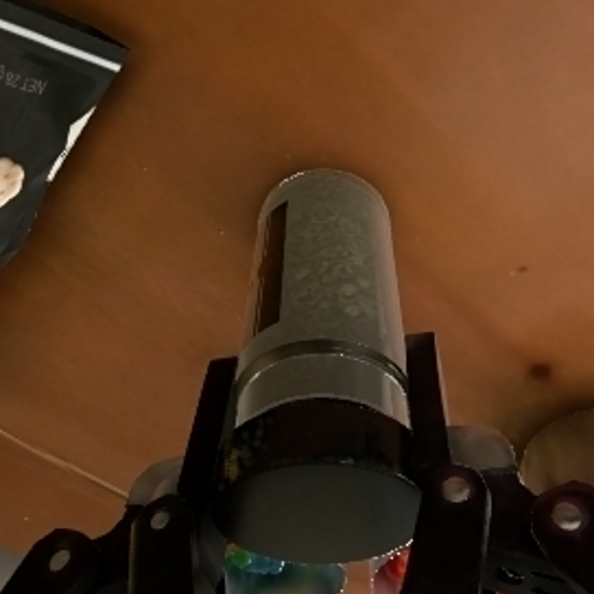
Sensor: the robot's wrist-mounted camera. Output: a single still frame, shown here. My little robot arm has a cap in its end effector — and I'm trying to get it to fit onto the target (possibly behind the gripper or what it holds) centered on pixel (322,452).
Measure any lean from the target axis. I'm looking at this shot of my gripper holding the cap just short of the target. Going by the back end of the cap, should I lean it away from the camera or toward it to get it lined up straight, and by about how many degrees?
Toward the camera, 4°
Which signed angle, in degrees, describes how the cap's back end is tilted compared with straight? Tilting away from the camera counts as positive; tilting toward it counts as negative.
+4°
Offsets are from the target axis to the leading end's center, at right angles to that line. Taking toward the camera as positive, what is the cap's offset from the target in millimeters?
2.8 mm
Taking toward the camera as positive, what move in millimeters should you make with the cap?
-2.8 mm
